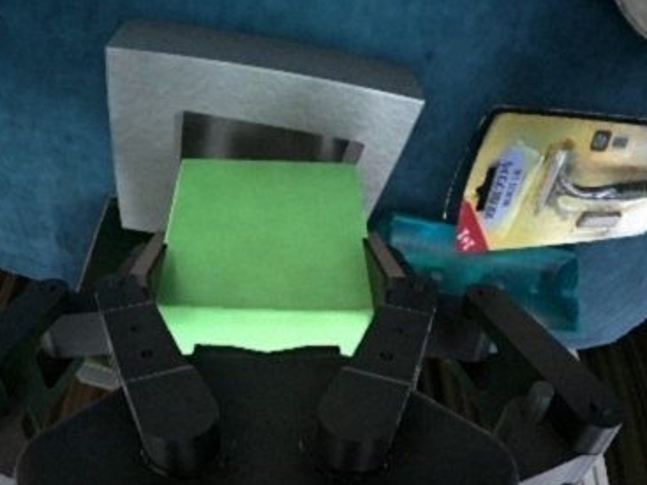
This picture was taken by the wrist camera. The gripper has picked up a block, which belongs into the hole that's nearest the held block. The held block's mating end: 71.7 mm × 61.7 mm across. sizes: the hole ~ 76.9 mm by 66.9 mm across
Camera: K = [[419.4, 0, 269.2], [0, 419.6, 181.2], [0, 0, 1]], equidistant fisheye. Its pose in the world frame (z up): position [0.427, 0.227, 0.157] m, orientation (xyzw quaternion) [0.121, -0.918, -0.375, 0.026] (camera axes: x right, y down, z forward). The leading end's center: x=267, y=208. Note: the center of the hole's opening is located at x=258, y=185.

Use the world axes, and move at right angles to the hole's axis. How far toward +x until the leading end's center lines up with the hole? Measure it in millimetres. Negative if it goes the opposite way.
6.5
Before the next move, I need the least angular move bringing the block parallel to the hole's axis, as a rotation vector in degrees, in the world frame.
[2, 0, 0]
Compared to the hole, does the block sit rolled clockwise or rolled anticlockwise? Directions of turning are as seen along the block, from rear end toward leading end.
Anticlockwise
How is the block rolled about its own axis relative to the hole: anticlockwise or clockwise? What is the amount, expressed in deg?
Anticlockwise, 9°
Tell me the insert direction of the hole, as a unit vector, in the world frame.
[0.00, 0.00, -1.00]
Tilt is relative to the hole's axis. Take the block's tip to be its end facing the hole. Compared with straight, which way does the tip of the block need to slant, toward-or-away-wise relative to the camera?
Away from the camera
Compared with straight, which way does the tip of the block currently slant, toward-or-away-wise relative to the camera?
Toward the camera
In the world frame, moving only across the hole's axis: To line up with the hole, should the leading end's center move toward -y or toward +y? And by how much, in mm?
-y, 9.4 mm
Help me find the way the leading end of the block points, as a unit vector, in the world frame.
[0.01, -0.03, -1.00]
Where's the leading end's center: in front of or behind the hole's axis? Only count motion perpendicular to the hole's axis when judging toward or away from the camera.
Behind
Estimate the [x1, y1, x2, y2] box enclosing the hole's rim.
[171, 109, 366, 242]
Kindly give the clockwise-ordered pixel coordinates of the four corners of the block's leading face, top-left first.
x=180, y=155, x=356, y=162, x=336, y=249, x=197, y=243
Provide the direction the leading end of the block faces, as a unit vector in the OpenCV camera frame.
[0.04, -0.72, 0.70]
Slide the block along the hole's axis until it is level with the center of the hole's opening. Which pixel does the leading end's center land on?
x=267, y=202
